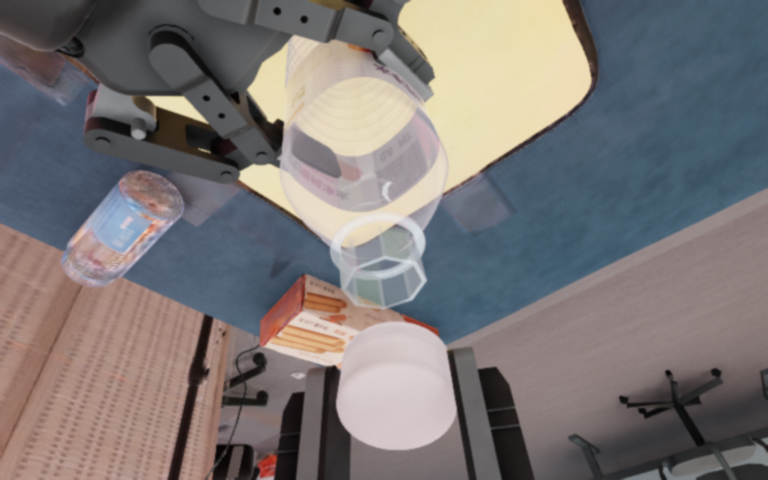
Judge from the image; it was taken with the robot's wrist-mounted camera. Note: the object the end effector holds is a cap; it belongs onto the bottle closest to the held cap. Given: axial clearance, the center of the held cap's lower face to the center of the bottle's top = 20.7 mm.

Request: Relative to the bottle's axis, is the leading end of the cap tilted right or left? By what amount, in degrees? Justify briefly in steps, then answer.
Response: Leading end at [396, 365]
10 mm back along its center line: [396, 390]
If it were straight, that would be at [401, 397]
The difference has a component of 4.0 px left
At about 3.62 px/mm, that's 4.0 / 3.62 = 1.1 mm
Its tail end leans asin(1.1 / 10) = 6° that way, so its leading end points right
=> Right, 6°
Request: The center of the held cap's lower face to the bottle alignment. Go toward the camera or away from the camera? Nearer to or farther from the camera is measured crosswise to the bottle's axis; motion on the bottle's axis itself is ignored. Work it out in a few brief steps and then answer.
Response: Leading end at [396, 365], bottle at [384, 284]
Gap along the axis ≈ 20.7 mm
Pushed straight on, it lands at [387, 307]
Its miss has a component of 22.5 px away from the camera
Scale that way ≈ 1.87 px/mm
Offset = 22.5 / 1.87 = 12.0 mm
=> Toward
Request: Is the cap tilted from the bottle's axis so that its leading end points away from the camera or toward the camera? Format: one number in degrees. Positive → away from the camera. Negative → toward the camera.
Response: 20
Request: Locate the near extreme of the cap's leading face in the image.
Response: [391, 321]
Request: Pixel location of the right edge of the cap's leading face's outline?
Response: [450, 360]
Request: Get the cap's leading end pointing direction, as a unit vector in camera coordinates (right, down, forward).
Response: [0.03, -0.44, 0.90]
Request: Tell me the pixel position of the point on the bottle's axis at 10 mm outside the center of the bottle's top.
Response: [388, 311]
